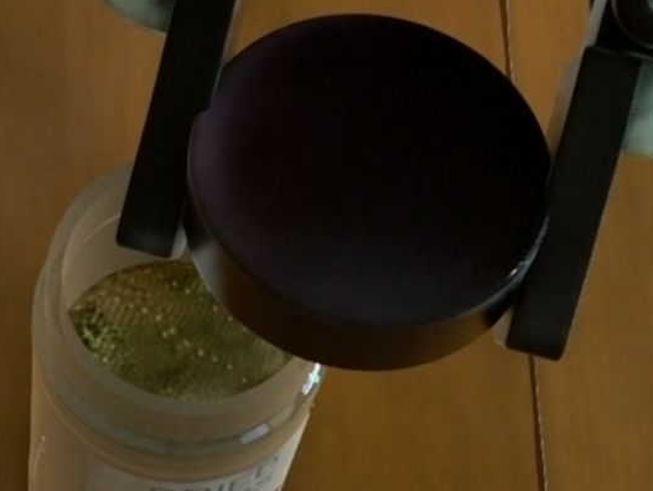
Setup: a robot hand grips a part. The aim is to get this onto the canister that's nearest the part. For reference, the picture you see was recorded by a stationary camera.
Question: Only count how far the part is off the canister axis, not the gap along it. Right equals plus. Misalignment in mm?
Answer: 18.4 mm

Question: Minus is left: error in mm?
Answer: 18.4 mm

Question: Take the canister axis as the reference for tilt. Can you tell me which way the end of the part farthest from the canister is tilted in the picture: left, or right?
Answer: Left

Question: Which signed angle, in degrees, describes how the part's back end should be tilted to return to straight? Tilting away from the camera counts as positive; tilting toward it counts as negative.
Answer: -5°

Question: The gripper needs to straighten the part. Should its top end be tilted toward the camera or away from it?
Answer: toward

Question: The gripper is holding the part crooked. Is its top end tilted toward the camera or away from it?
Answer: away

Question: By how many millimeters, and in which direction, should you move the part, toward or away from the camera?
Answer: 4.6 mm toward the camera

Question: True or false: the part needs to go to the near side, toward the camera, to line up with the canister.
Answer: True
